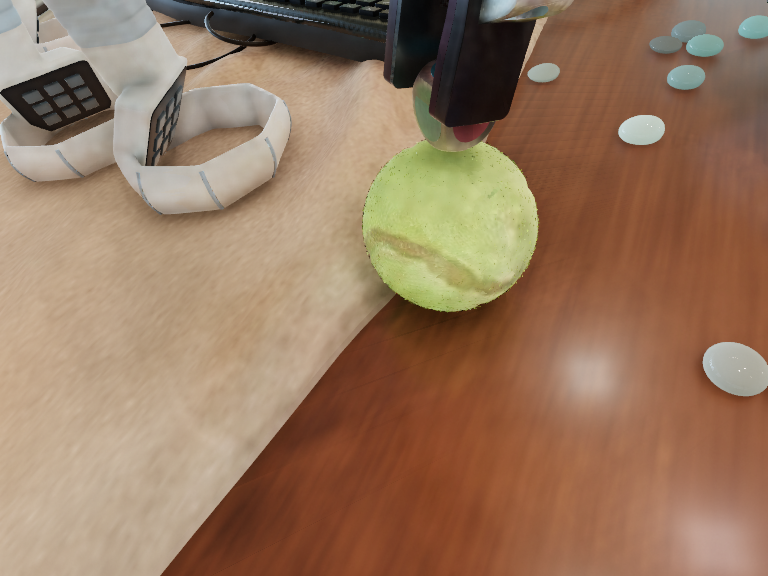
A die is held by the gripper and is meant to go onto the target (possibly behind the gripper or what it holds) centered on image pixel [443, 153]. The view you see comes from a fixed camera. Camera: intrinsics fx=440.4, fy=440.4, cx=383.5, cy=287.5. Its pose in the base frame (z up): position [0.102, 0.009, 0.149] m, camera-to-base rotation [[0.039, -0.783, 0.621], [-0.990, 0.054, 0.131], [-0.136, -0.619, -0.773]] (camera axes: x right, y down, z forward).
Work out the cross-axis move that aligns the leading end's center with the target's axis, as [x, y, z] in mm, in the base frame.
[-1.5, 3.3, 0.0]

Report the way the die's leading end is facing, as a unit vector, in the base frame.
[0.01, -0.01, -1.00]

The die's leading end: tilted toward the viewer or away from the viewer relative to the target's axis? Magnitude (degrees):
0 degrees

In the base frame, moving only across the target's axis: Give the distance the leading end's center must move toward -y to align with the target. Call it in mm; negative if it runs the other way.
-3

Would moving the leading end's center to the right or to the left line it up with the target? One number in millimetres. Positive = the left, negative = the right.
3

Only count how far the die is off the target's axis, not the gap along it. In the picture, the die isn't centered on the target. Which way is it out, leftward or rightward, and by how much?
Rightward, 3 mm

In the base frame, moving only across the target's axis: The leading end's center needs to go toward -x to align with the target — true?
yes

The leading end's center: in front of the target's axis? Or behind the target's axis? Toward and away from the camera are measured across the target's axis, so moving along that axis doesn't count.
behind

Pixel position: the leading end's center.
(453, 133)

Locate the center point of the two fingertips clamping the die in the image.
(442, 99)

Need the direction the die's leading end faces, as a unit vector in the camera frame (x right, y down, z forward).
[0.15, 0.61, 0.78]

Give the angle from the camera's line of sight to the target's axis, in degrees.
55 degrees

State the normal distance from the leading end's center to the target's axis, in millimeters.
4 mm
